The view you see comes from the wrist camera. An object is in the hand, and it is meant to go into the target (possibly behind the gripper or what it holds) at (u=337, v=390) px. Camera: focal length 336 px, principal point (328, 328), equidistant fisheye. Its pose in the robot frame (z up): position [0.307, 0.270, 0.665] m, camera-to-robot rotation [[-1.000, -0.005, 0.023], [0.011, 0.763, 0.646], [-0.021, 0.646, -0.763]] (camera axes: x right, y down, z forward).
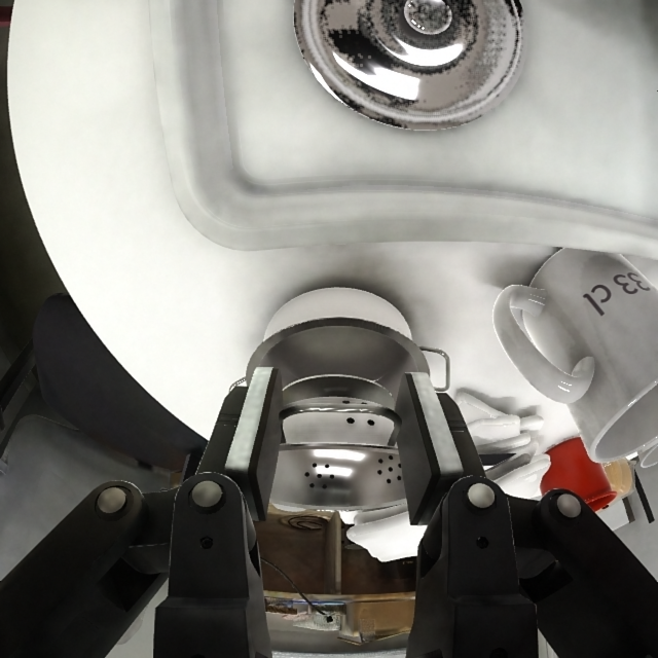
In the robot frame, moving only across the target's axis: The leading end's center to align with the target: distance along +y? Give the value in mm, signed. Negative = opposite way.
10.5
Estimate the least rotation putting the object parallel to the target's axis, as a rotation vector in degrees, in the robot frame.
[8, 0, 0]
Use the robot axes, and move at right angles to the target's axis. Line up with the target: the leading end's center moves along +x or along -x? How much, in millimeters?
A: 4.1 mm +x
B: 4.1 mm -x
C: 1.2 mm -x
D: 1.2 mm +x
C
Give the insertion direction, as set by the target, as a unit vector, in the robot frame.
[0.00, 0.00, -1.00]
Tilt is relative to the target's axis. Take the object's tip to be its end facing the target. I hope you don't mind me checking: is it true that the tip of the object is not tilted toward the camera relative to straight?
No
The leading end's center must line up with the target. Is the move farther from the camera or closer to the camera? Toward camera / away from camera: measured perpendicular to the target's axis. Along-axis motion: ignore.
Farther
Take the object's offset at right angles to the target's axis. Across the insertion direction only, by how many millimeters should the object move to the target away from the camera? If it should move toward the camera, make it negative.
+10.5 mm
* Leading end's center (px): (335, 407)
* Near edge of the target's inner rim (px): (338, 326)
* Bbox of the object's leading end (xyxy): [276, 374, 394, 430]
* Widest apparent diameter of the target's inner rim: 166 px
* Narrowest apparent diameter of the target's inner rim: 108 px
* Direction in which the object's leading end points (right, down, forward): [0.02, -0.74, 0.67]
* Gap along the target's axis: 18.7 mm
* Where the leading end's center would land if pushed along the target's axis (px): (335, 378)
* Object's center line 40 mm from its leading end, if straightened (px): (334, 483)
